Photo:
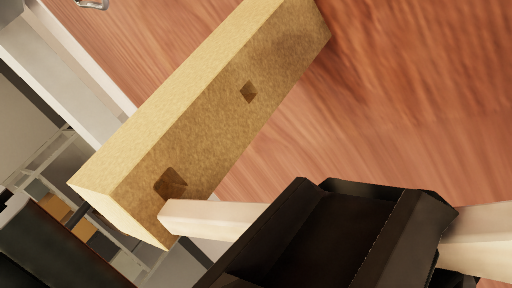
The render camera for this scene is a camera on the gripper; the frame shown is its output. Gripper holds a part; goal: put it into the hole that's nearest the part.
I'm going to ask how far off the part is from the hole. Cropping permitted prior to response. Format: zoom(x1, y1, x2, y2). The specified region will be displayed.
zoom(120, 118, 290, 288)
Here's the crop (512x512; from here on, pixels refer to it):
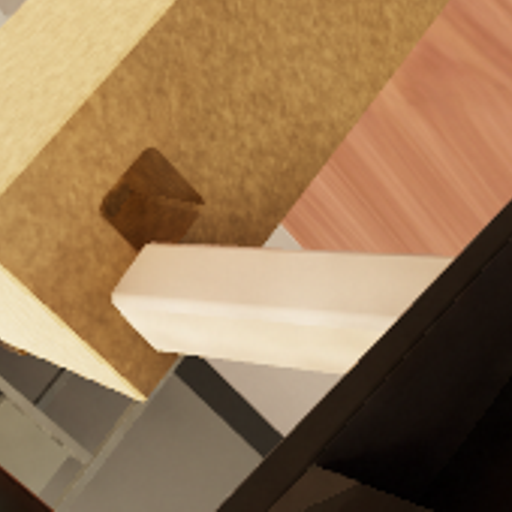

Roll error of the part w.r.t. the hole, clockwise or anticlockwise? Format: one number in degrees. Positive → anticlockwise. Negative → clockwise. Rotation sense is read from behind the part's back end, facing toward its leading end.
-1.4

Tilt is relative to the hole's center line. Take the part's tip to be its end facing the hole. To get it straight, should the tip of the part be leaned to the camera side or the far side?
Lean it 7.0° to the far side.

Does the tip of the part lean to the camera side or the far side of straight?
It leans to the camera side, by 7.0°.

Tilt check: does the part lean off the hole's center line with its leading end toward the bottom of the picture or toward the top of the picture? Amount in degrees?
Down, 6.5 deg

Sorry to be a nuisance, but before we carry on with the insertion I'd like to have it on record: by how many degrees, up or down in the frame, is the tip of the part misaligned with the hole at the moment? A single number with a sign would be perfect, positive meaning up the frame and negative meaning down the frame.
-6.5°
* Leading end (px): [149, 295]
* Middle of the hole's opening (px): [153, 206]
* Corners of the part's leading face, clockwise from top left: [145, 237], [194, 292], [153, 353], [101, 299]
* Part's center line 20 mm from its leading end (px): [318, 314]
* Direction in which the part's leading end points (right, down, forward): [-0.77, 0.04, 0.64]
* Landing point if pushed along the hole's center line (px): [137, 291]
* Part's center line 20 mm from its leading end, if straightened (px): [288, 338]
